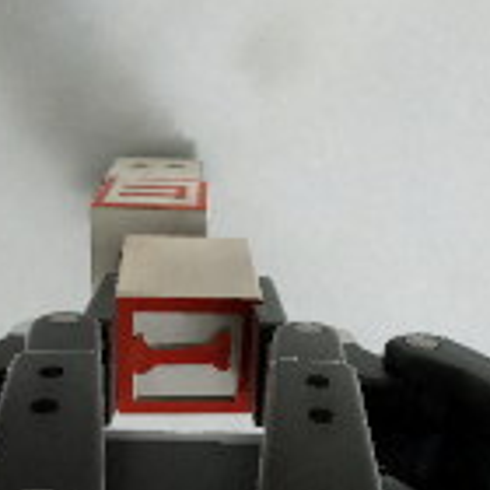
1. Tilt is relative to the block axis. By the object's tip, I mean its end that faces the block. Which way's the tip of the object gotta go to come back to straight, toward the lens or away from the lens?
Away

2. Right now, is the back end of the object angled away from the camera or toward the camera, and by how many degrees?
Away from the camera, 4.8 degrees

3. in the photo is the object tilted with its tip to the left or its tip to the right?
left

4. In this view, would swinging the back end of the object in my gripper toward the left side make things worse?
No

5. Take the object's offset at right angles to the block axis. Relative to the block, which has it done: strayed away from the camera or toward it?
away

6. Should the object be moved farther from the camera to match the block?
No

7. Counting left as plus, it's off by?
-10.5 mm

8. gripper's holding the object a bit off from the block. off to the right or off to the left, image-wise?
to the right

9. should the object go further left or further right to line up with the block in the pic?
further left
